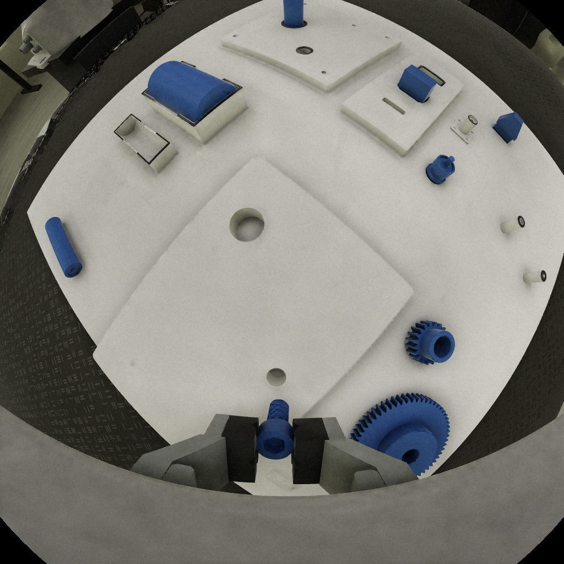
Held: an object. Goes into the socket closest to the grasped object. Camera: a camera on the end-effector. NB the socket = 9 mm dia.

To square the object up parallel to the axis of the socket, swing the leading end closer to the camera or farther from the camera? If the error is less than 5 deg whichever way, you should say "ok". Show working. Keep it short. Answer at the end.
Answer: If it were straight, the object would be seen about 25° from end-on
It's seen about 28° from end-on
Its tail end leans 28 - 25 = 3° farther from the camera, so its leading end points closer to the camera
So: ok
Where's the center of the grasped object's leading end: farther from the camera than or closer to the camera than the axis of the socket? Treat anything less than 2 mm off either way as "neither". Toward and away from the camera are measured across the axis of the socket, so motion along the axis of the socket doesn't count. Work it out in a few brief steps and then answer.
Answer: Leading end at (279, 407), socket at (276, 377)
Gap along the axis ≈ 14.1 mm
Pushed straight in, it lands at (281, 395)
Its miss has a component of 16.6 px farther from the camera
Scale that way ≈ 1.96 px/mm
Offset = 16.6 / 1.96 = 8.5 mm
So: Farther
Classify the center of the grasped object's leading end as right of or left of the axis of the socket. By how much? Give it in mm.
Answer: Right, 3.6 mm
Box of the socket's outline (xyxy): [266, 368, 286, 386]
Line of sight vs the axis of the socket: 18 deg
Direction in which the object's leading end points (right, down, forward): [0.05, 0.01, 1.00]
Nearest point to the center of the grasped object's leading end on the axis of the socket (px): (274, 387)
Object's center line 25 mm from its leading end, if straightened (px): (275, 437)
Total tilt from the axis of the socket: 3 deg
